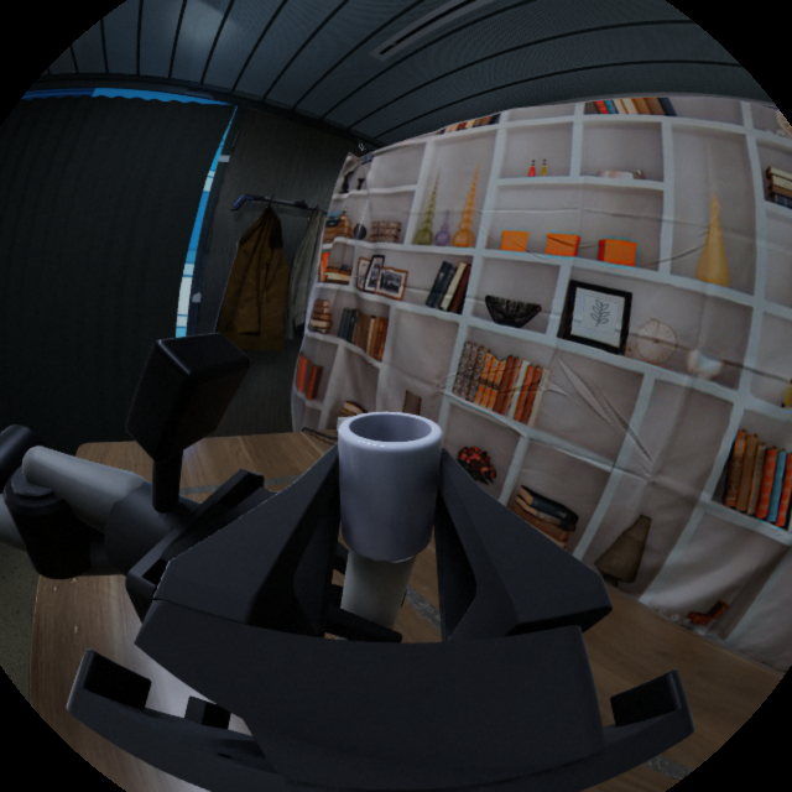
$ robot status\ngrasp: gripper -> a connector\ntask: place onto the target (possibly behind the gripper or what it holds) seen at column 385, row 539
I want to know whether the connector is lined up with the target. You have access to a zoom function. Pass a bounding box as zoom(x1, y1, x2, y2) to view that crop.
zoom(260, 350, 510, 600)
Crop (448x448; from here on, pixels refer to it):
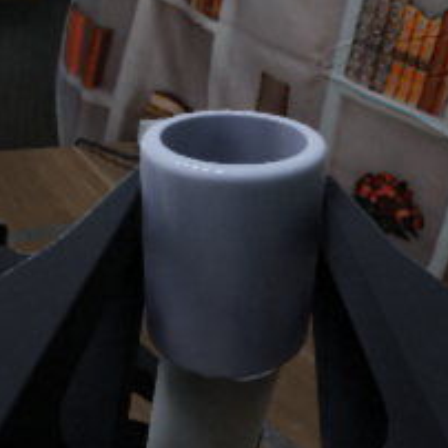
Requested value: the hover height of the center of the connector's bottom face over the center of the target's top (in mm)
4.0 mm
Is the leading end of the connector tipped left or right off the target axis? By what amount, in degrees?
Right, 8°
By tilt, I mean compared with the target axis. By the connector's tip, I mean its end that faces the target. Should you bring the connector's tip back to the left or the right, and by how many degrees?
The left, 8°
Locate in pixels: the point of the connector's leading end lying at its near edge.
(216, 379)
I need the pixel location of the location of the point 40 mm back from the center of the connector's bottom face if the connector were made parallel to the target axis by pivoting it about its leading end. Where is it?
(264, 150)
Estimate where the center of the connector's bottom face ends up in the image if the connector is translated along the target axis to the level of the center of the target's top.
(224, 340)
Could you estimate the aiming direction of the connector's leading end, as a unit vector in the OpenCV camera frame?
[-0.04, 0.97, 0.25]
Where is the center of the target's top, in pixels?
(224, 339)
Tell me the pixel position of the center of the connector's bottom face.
(227, 326)
